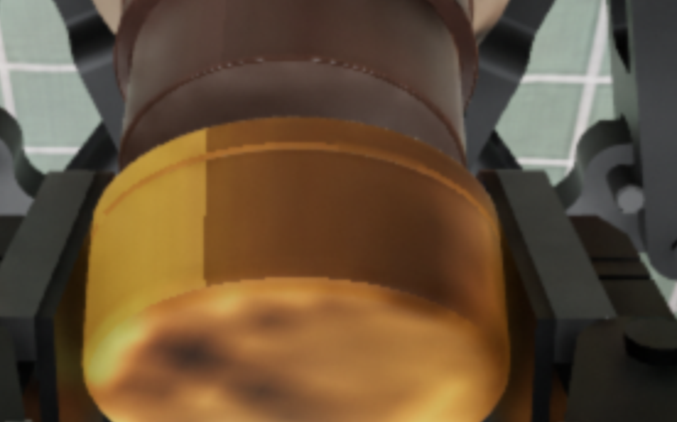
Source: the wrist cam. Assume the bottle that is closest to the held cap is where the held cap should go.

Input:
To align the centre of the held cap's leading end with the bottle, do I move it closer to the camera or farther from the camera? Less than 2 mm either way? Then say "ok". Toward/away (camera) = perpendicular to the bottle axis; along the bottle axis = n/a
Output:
closer
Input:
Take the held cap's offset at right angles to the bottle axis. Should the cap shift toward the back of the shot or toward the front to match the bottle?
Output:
Toward the front
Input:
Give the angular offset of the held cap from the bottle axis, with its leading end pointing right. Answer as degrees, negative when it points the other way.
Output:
-1
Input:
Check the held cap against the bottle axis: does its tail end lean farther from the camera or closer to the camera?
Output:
farther
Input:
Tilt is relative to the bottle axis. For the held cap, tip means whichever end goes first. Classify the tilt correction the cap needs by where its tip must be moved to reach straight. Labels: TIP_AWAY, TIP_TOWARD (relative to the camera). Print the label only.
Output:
TIP_AWAY
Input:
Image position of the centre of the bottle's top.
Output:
[291, 182]
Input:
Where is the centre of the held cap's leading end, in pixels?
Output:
[294, 240]
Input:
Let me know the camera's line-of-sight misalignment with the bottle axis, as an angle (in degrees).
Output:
49°
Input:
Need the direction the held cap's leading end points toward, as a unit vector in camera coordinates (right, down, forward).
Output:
[0.02, -0.77, 0.63]
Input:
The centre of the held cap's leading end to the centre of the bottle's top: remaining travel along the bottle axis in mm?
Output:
4.8 mm
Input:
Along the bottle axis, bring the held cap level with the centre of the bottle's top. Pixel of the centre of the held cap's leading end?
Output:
[294, 202]
